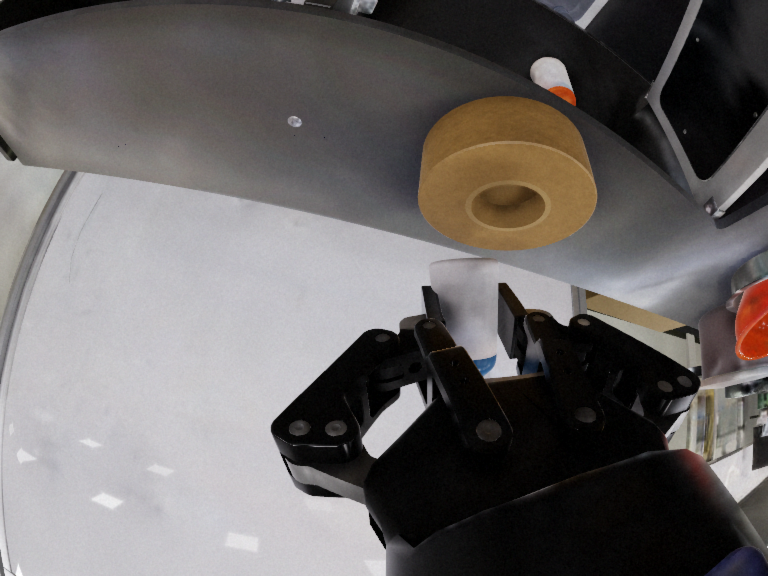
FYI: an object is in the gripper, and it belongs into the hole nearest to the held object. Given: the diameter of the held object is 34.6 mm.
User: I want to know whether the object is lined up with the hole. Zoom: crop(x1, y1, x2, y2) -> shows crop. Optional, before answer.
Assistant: crop(360, 170, 610, 420)
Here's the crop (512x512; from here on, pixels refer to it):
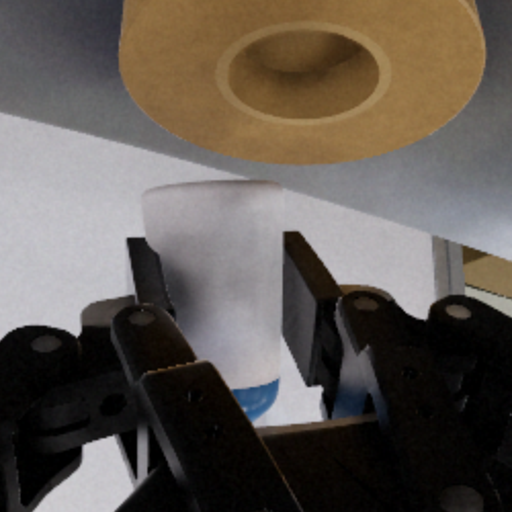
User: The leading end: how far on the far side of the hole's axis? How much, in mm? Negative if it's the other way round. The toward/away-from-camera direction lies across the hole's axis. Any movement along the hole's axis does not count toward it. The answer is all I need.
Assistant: +16.6
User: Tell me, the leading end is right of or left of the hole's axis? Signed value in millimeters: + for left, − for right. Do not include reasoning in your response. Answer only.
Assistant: +21.9
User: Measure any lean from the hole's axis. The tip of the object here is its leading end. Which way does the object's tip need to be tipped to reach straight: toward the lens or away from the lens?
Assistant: Away from the lens, by 22°.
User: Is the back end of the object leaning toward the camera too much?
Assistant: No
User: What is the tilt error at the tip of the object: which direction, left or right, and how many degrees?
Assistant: Left, 5°
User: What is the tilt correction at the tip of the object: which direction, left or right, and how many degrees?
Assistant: Right, 5°
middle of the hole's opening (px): (303, 78)
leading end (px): (211, 186)
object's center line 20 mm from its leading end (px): (216, 269)
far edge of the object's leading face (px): (213, 191)
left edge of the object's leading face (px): (141, 190)
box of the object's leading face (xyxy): [141, 178, 281, 192]
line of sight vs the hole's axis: 55°
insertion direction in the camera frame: [0.14, -0.93, 0.35]
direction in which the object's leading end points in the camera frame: [-0.05, -1.00, 0.01]
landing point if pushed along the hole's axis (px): (213, 116)
